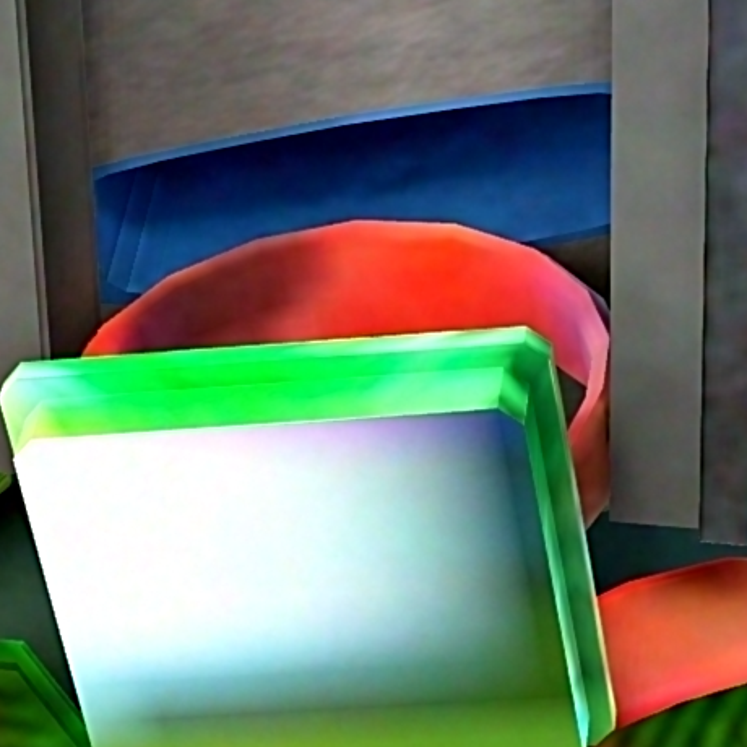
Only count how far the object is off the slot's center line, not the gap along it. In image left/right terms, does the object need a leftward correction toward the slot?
Yes
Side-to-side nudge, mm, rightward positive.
-1.2 mm
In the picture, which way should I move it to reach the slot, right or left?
left
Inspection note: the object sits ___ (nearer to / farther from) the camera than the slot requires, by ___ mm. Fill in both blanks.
Farther from, 6.2 mm
